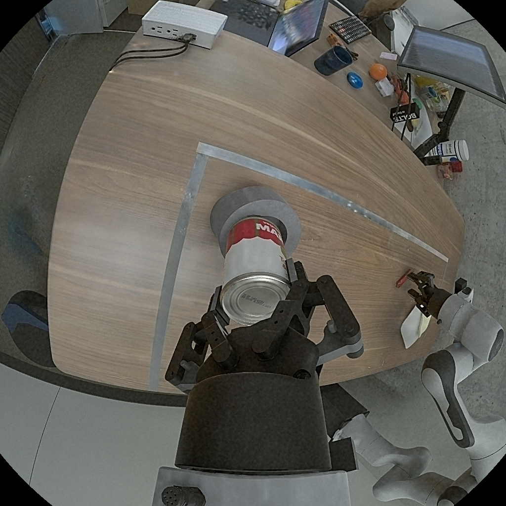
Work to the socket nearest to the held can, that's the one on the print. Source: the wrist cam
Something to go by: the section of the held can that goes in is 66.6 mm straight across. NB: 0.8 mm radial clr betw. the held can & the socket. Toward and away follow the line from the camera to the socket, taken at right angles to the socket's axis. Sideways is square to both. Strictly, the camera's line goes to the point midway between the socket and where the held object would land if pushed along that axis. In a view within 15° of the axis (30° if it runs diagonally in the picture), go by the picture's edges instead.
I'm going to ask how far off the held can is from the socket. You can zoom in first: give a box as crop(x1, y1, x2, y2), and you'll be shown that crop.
crop(170, 190, 310, 330)
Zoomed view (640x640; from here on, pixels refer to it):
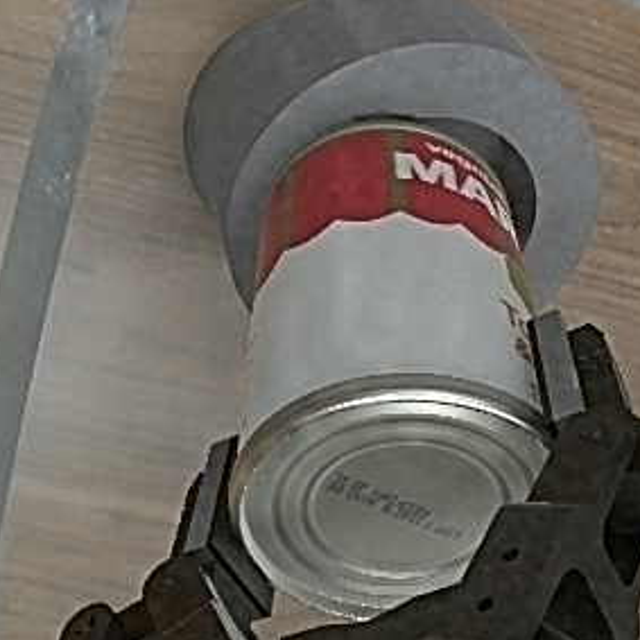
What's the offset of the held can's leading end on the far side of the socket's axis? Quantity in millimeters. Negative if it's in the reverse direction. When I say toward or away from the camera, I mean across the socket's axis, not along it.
-9.4
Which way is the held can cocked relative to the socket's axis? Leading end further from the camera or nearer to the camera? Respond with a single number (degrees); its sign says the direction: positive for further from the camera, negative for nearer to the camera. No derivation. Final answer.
+5.7
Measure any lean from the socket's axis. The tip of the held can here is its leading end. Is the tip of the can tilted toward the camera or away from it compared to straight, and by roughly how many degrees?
Away from the camera, 5.7°
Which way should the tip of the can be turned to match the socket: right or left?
Left
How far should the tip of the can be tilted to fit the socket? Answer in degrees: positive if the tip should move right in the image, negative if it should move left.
-10.5°
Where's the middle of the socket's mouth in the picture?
[421, 225]
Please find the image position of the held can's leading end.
[385, 230]
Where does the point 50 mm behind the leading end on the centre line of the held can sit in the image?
[394, 350]
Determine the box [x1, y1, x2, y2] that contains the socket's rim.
[302, 117, 536, 322]
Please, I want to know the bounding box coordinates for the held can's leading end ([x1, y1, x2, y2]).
[262, 119, 510, 329]
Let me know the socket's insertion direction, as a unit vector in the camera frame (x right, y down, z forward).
[-0.24, -0.59, 0.77]
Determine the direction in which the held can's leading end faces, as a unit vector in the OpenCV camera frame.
[-0.03, -0.58, 0.81]
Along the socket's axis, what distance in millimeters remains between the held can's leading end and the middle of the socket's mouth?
7.8 mm
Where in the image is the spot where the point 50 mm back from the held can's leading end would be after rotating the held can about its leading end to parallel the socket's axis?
[438, 349]
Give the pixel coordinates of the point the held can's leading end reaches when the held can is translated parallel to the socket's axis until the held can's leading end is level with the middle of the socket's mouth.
[378, 215]
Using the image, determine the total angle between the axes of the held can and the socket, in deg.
11.9°
